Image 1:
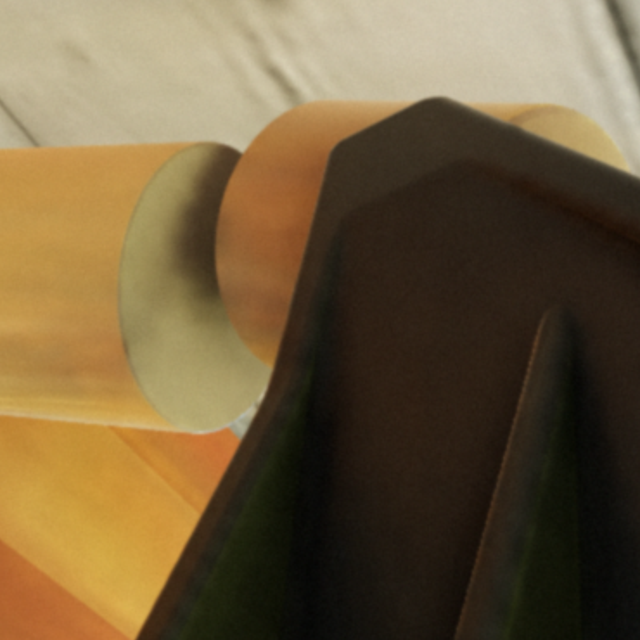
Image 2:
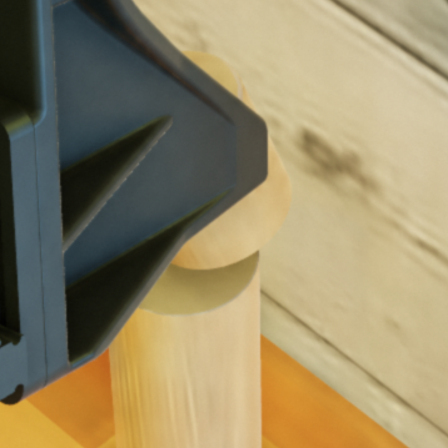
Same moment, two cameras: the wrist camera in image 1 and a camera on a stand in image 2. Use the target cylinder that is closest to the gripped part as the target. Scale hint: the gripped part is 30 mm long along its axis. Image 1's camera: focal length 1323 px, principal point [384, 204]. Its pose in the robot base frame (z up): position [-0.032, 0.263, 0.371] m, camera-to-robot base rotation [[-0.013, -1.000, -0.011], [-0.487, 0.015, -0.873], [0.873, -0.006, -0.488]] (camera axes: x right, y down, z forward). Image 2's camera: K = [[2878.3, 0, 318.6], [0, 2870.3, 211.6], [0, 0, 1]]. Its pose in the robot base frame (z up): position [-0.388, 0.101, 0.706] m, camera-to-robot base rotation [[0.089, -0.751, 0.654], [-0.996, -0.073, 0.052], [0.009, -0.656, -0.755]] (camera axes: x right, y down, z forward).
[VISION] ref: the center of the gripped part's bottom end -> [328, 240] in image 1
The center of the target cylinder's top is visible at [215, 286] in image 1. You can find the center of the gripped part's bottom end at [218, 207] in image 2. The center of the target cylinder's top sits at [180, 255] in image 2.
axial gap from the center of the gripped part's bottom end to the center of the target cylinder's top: 9 mm
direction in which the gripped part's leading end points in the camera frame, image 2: [0.29, 0.59, 0.75]

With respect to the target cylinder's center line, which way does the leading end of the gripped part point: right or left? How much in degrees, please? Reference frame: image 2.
17° right

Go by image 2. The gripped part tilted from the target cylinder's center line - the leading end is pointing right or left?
right
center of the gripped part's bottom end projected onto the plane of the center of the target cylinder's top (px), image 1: [253, 239]
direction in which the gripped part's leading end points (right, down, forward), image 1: [-0.69, -0.07, 0.72]
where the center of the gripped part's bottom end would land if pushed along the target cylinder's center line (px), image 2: [219, 239]

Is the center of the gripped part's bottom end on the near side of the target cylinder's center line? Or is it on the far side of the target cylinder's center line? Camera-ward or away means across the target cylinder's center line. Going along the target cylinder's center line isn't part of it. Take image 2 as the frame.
far side

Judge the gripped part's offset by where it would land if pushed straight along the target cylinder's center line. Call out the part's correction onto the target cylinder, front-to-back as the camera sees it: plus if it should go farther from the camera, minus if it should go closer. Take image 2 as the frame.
-4 mm
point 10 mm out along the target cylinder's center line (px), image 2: [179, 220]

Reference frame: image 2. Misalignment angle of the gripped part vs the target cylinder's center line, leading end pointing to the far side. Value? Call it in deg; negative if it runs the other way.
2

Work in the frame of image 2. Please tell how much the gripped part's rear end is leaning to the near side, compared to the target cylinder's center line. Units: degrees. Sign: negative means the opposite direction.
2
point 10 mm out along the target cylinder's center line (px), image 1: [298, 289]
